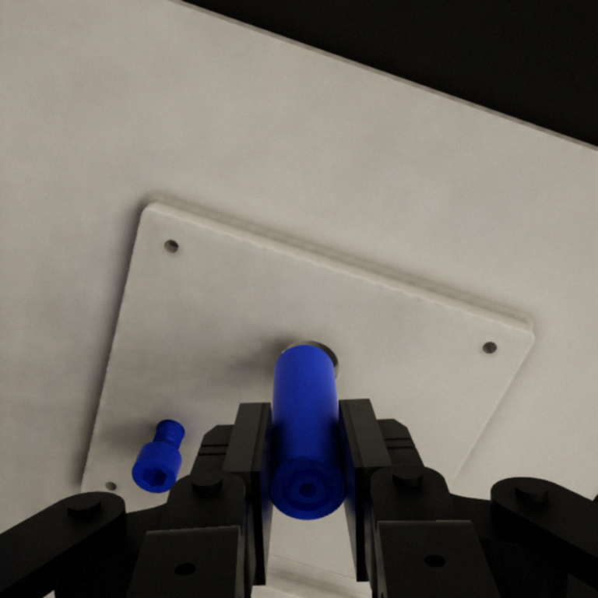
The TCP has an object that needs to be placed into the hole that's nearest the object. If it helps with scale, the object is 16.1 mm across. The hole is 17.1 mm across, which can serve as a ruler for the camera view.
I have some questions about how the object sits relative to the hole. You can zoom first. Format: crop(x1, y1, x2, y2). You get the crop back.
crop(90, 228, 460, 598)
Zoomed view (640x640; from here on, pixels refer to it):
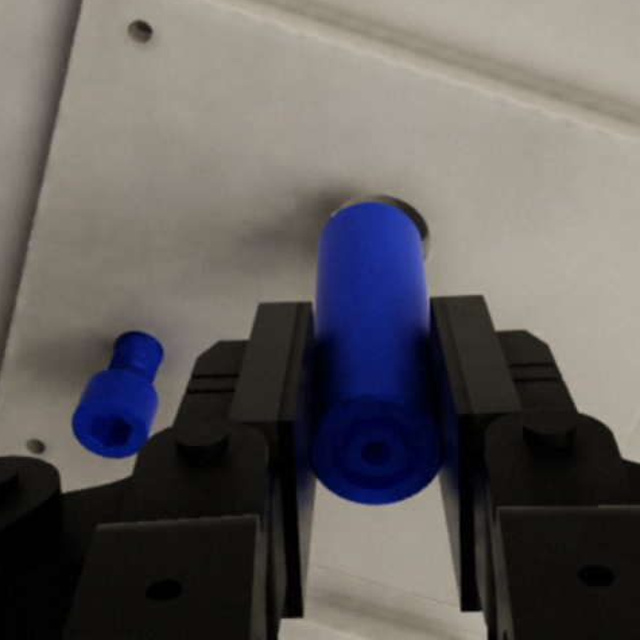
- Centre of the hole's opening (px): (377, 240)
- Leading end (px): (369, 247)
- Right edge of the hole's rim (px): (429, 246)
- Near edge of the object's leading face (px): (375, 201)
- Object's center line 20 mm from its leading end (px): (372, 317)
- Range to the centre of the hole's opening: 19.7 cm
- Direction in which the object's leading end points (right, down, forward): [-0.01, -0.39, 0.92]
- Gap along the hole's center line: 10.1 mm
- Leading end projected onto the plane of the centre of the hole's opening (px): (374, 212)
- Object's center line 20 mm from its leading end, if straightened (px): (359, 327)
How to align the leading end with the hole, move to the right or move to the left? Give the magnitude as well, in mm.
1.0 mm right
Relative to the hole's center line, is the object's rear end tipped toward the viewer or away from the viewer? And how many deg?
5 degrees toward
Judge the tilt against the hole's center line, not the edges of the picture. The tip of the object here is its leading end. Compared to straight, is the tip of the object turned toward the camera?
No
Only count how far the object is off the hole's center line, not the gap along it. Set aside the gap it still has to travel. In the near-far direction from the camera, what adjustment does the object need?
Move it farther from the camera.
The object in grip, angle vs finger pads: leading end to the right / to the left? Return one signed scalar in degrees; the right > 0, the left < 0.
0
